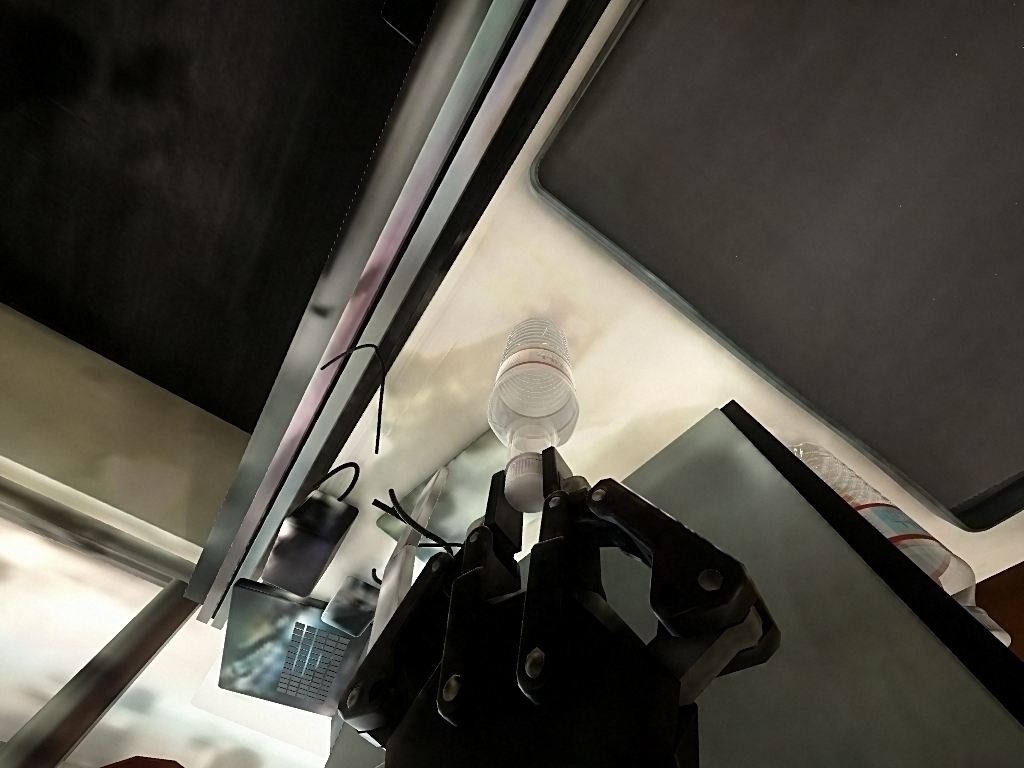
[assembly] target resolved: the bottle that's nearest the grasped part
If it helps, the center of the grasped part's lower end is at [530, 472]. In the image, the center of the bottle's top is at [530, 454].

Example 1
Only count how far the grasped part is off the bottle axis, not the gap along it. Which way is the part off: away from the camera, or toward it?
away
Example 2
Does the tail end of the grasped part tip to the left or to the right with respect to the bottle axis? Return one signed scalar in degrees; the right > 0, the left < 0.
1
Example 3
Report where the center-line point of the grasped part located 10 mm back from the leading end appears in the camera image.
[530, 485]
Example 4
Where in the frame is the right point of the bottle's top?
[551, 456]
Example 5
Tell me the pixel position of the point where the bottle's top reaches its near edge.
[531, 437]
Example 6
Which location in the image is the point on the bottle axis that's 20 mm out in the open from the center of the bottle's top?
[529, 479]
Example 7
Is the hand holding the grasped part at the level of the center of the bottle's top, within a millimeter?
no
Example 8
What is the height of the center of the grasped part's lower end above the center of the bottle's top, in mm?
10.4
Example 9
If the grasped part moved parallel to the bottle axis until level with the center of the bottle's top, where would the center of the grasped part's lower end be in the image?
[531, 460]
